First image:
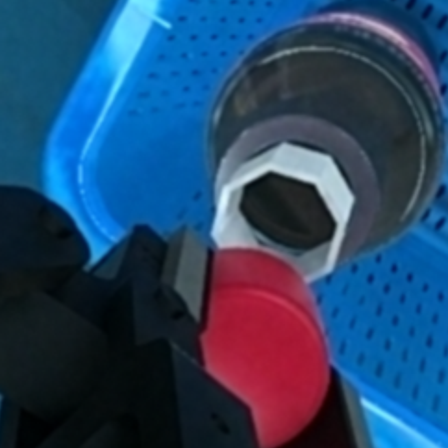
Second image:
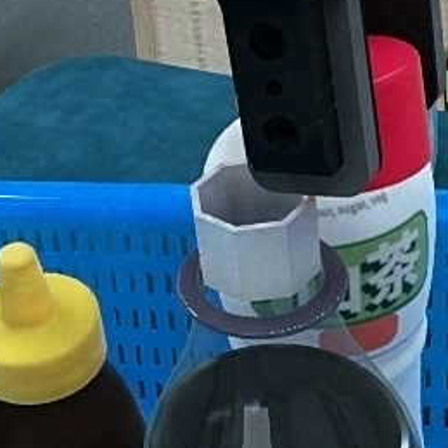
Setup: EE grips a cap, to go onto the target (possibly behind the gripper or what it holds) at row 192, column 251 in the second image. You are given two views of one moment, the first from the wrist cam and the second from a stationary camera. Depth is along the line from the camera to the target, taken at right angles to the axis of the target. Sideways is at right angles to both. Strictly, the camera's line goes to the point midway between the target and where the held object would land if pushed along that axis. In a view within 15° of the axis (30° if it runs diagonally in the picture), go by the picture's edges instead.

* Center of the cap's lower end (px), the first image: (236, 326)
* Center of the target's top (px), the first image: (277, 228)
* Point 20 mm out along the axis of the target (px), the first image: (258, 264)
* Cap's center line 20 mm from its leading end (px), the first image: (238, 374)
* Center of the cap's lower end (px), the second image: (347, 161)
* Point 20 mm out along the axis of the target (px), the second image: (242, 105)
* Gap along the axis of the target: 0.6 cm
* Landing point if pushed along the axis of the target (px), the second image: (348, 185)
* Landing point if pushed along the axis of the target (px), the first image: (242, 314)
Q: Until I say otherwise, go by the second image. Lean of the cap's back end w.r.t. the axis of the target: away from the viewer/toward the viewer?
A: Away
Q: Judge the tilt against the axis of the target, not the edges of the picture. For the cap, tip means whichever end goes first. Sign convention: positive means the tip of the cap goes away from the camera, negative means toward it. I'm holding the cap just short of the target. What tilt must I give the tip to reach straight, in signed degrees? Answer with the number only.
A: 11
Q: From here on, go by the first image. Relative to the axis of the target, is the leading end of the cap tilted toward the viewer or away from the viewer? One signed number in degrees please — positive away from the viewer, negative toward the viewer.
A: 6
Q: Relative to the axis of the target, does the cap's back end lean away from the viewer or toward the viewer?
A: Toward
